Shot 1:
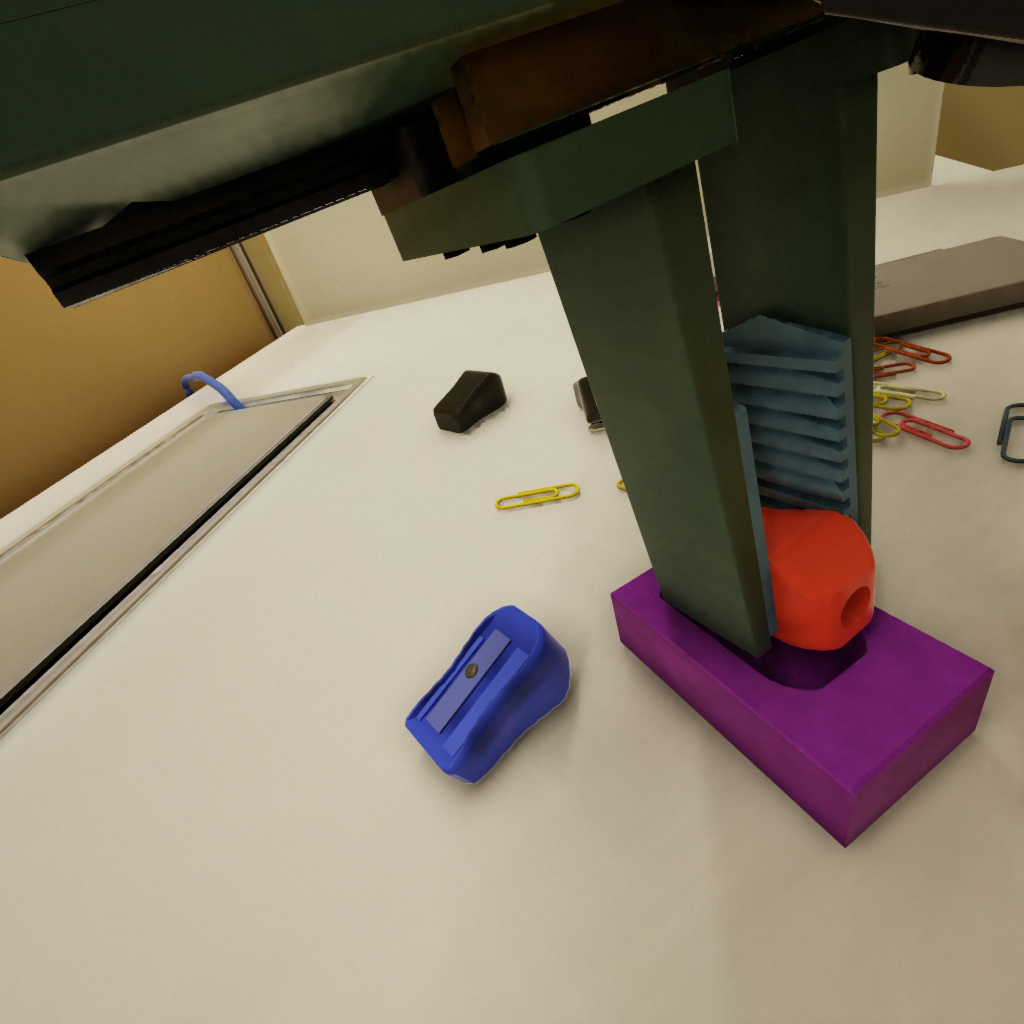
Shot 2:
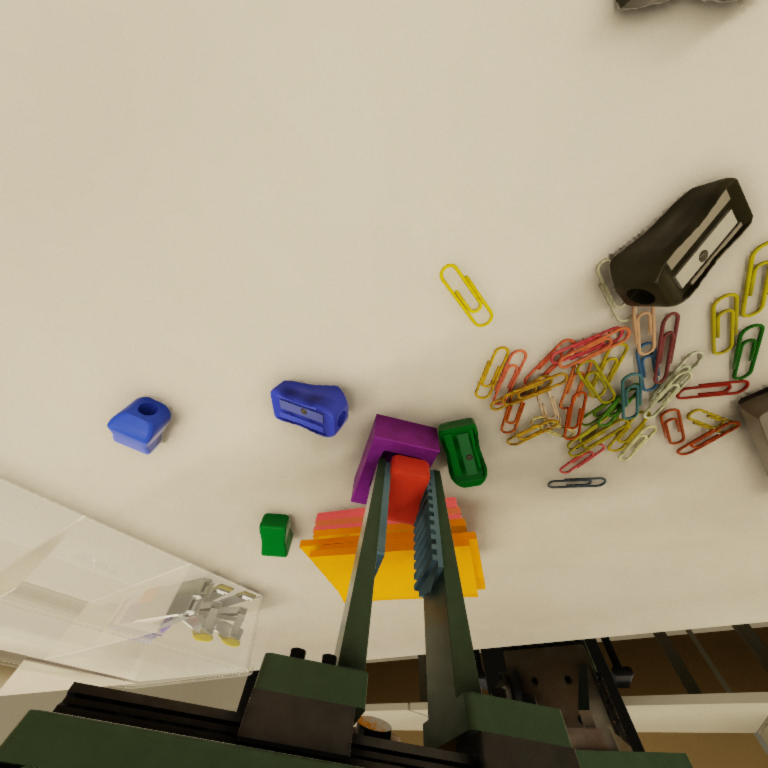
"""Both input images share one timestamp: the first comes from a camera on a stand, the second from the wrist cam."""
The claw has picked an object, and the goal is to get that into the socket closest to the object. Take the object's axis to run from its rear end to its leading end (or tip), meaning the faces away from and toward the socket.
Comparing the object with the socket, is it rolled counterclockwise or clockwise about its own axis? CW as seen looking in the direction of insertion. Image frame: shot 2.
counterclockwise
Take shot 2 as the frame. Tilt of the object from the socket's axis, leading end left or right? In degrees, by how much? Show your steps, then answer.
Leading end at [402, 479]
10 mm back along its center line: [402, 495]
If it were straight, that would be at [402, 496]
The difference has a component of 0.4 px left
At about 1.99 px/mm, that's 0.4 / 1.99 = 0.2 mm
Its rear end leans asin(0.2 / 10) = 1° that way, so its leading end points right
So: 1° right
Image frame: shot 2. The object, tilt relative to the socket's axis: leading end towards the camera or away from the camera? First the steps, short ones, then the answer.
If it were straight, the object would be seen about 54° from end-on
It's seen about 50° from end-on
Its rear end leans 54 - 50 = 4° towards the camera, so its leading end points away from the camera
So: away
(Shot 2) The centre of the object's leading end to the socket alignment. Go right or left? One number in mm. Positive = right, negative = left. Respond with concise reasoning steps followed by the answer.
Leading end at [402, 479], socket at [393, 476]
Gap along the axis ≈ 2.0 mm
Pushed straight in, it lands at [402, 476]
Its miss has a component of 9.2 px right
Scale that way ≈ 1.85 px/mm
Offset = 9.2 / 1.85 = 5.0 mm
So: -5.0
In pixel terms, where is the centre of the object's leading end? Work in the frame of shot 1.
[770, 591]
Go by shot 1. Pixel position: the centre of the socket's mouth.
[758, 614]
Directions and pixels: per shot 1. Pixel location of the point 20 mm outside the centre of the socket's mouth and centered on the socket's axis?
[756, 536]
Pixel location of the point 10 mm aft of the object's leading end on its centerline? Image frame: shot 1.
[766, 553]
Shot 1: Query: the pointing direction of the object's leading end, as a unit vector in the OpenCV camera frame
[0.31, 0.80, 0.51]
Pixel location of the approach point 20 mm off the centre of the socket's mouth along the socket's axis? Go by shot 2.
[392, 511]
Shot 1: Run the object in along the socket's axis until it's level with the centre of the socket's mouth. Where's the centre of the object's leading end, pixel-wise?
[770, 599]
